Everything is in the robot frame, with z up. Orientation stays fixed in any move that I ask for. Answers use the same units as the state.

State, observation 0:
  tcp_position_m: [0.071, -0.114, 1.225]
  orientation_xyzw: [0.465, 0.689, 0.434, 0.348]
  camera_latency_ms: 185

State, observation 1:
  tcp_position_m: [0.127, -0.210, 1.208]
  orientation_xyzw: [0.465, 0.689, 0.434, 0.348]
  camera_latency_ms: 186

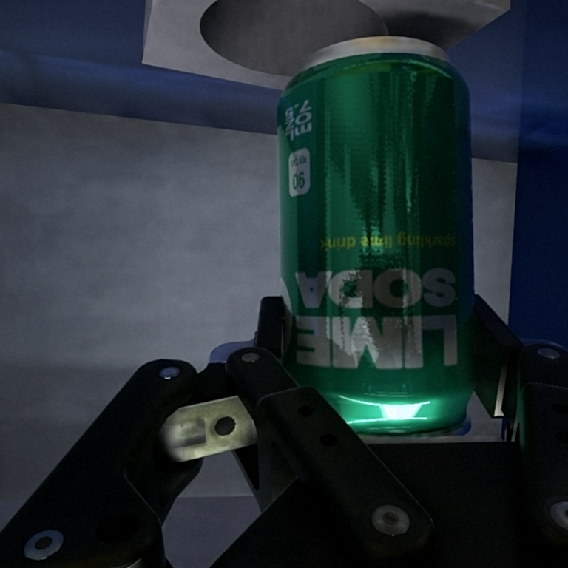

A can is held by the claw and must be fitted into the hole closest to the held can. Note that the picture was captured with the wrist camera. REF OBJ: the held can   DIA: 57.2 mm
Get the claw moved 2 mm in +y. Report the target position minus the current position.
[0.000, 0.002, 0.000]
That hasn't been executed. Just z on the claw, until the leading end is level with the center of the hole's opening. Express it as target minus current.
[0.000, 0.000, -0.012]
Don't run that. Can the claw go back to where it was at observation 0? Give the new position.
[0.071, -0.114, 1.225]
